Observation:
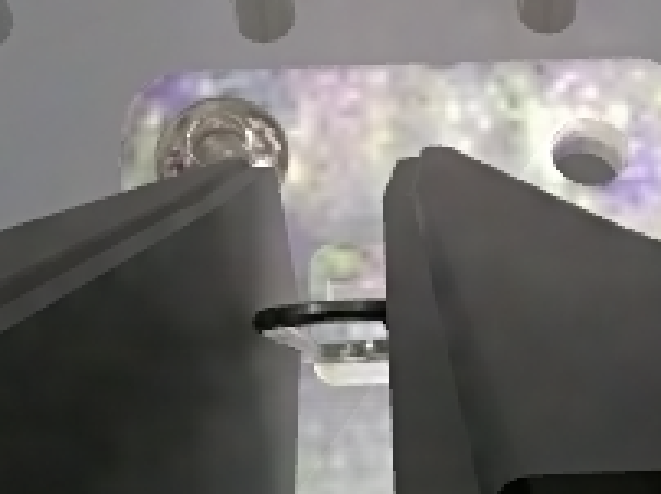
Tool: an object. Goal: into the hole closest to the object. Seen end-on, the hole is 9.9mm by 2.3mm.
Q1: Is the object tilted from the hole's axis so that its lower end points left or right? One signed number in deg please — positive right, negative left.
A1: 3
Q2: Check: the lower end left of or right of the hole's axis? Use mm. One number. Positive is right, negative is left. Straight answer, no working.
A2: -2.5
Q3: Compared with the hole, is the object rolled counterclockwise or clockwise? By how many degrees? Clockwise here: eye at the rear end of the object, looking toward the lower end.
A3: counterclockwise, 2 deg
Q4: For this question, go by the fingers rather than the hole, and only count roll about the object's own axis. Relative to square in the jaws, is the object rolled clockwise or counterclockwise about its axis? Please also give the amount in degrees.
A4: 0 deg
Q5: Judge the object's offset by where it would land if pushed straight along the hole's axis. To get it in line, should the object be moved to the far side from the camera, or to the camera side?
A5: To the far side from the camera, 4.0 mm.
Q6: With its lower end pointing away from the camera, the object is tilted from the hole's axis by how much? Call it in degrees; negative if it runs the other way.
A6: 17
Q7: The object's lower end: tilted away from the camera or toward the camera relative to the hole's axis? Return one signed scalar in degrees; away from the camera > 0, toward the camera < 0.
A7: 17
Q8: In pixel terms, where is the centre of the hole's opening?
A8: [409, 293]
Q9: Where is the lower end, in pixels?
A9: [373, 355]
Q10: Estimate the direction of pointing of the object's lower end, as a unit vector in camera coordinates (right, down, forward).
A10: [0.03, 0.27, 0.96]
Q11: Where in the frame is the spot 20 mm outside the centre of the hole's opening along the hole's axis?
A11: [402, 139]
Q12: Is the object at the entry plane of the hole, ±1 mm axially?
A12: yes
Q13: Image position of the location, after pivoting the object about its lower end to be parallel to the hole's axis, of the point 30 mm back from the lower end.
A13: [346, 109]
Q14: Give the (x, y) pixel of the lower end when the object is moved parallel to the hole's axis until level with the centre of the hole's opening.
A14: [374, 359]
